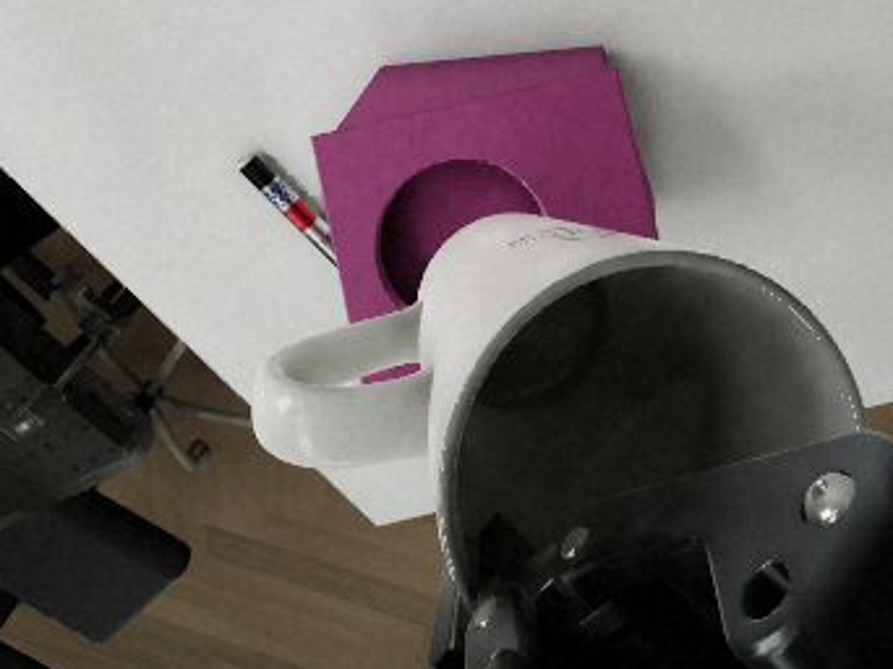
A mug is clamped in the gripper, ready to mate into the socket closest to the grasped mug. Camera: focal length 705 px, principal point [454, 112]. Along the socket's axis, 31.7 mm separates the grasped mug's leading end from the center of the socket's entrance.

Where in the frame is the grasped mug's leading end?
[512, 309]
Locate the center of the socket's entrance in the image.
[463, 247]
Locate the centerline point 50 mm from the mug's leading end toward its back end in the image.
[550, 351]
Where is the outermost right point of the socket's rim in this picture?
[553, 247]
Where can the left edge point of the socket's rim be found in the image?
[374, 246]
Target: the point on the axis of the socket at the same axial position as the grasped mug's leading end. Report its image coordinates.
[463, 256]
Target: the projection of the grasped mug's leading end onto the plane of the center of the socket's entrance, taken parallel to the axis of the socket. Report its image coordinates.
[507, 294]
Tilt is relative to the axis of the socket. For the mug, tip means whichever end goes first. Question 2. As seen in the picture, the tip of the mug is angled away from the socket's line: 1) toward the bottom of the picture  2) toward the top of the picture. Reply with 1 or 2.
2
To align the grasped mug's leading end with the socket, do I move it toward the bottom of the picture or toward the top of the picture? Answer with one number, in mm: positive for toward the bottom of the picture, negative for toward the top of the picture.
-19
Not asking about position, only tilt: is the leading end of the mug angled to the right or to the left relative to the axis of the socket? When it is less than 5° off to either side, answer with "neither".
Left
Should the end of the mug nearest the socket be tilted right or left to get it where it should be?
right
